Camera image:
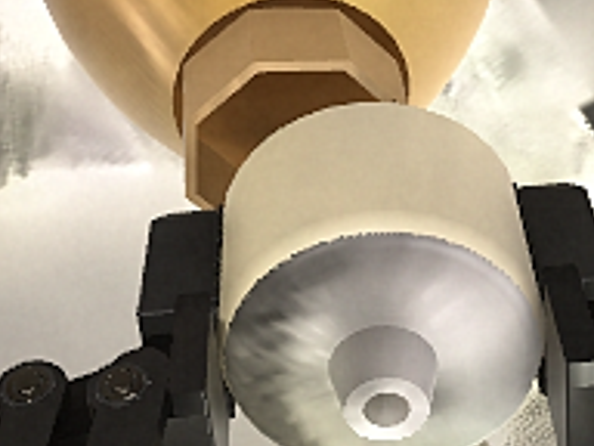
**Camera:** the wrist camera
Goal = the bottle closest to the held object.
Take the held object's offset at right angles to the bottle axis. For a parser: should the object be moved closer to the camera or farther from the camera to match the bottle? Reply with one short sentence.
It should be moved closer to the camera.

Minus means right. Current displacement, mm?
-7.7 mm

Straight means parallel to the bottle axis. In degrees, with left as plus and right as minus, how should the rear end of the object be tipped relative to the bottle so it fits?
-5°

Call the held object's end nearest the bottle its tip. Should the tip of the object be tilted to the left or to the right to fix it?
The tip should be tilted to the left.
